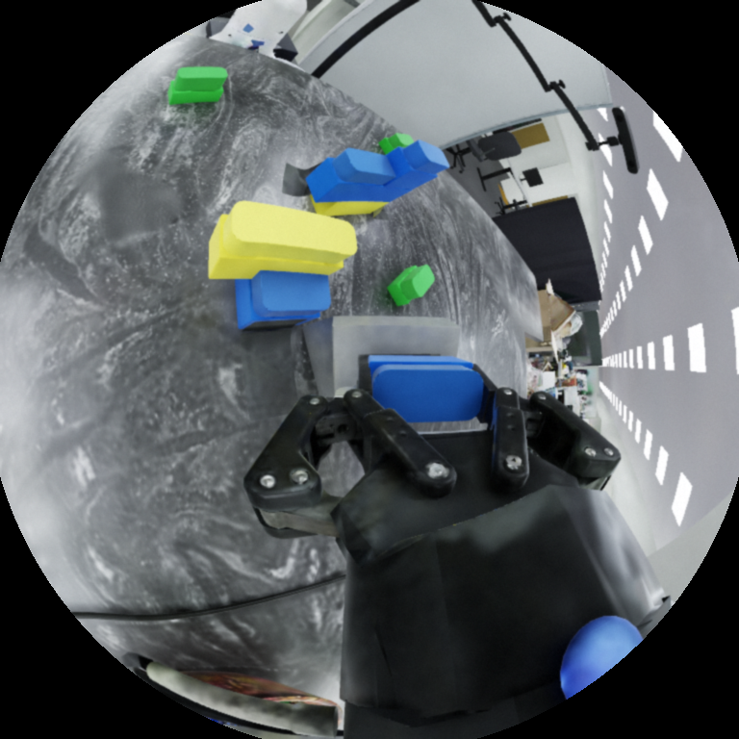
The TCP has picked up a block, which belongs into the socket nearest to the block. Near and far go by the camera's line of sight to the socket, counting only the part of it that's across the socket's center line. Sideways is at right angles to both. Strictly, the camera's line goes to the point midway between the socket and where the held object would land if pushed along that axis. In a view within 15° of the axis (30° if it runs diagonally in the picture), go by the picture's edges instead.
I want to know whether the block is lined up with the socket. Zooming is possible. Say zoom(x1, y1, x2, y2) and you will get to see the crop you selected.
zoom(330, 300, 500, 470)
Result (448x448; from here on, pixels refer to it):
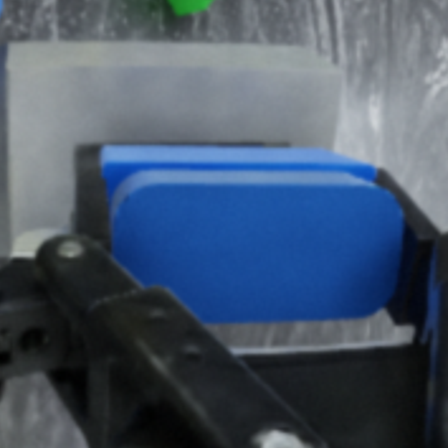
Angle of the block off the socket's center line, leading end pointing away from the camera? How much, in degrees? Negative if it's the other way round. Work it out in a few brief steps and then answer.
If it were straight, the block would be seen about 29° from end-on
It's seen about 14° from end-on
Its back end leans 29 - 14 = 15° toward the camera, so its leading end points away from the camera
So: 15
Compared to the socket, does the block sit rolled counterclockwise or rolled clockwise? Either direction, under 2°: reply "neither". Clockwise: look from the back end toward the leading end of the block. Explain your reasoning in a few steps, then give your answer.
Across its leading end, its midline runs from (212, 258) to (216, 146)
Matched to the socket, that would run from (212, 258) to (216, 146)
So it's rolled about 0°
So: neither
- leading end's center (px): (214, 203)
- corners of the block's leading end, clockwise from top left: (100, 145), (325, 148), (318, 257), (99, 258)
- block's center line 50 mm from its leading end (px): (255, 245)
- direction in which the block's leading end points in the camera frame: [-0.02, -0.15, 0.99]
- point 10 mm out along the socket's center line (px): (190, 209)
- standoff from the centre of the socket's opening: 13.0 mm
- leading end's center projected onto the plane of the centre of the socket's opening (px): (203, 185)
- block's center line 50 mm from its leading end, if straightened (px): (271, 298)
